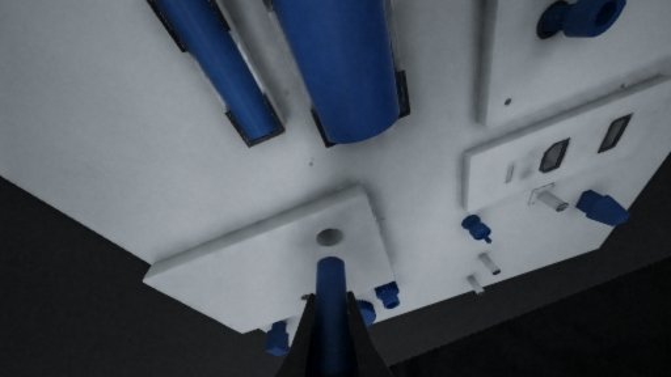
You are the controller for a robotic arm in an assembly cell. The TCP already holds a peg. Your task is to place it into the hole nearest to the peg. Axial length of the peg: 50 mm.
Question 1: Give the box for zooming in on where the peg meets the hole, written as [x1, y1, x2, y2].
[200, 117, 460, 377]
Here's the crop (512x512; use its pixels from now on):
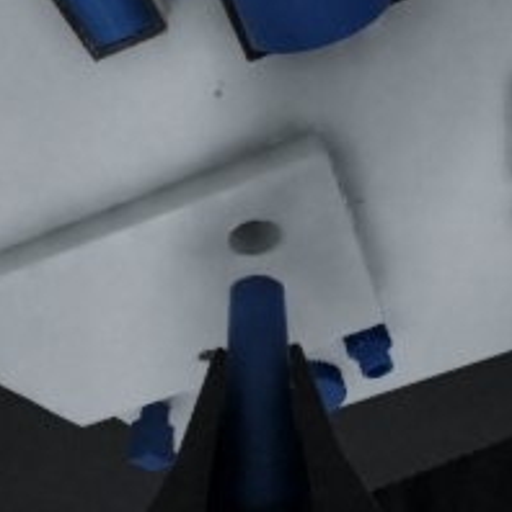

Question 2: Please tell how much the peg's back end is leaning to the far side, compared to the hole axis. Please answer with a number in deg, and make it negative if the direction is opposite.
-2

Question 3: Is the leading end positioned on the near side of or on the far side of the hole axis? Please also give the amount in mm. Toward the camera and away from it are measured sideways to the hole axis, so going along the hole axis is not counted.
0.3 mm to the near side

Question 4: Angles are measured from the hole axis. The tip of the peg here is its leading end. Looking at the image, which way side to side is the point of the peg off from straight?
Right

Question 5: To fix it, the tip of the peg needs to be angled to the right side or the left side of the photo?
It needs to be angled to the left side.
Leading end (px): (256, 291)
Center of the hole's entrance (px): (254, 238)
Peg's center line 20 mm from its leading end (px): (258, 361)
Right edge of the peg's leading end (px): (284, 288)
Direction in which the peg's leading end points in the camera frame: [-0.04, -0.57, 0.82]
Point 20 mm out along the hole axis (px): (263, 291)
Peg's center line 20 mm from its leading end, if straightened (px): (268, 360)
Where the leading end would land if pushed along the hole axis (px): (248, 239)
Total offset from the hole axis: 2.0 mm
